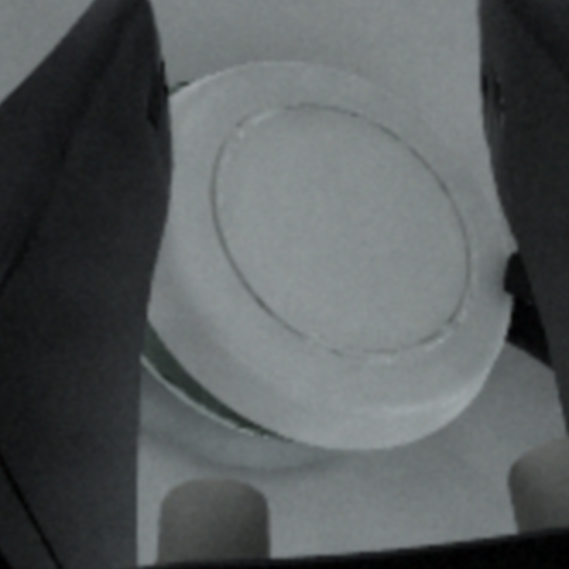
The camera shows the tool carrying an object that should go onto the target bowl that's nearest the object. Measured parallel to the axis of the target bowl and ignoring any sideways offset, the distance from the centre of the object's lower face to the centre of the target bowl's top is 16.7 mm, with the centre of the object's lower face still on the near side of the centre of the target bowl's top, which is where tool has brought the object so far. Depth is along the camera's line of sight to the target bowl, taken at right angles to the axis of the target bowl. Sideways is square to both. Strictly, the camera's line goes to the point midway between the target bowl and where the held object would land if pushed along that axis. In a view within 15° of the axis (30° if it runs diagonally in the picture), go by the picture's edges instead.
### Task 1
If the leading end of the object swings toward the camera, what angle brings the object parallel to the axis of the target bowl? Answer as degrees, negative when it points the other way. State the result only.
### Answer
-1

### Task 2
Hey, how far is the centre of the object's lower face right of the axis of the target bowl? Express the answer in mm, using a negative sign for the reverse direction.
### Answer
9

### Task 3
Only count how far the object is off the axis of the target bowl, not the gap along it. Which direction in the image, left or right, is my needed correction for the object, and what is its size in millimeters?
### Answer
Left, 9 mm
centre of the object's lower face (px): (324, 246)
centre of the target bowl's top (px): (292, 246)
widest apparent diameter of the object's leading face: 429 px
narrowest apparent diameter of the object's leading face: 327 px
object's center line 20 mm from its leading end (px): (348, 225)
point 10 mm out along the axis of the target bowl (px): (303, 236)
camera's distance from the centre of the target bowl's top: 47.0 cm
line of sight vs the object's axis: 41°
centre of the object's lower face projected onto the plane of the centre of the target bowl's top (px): (306, 262)
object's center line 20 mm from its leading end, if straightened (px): (347, 225)
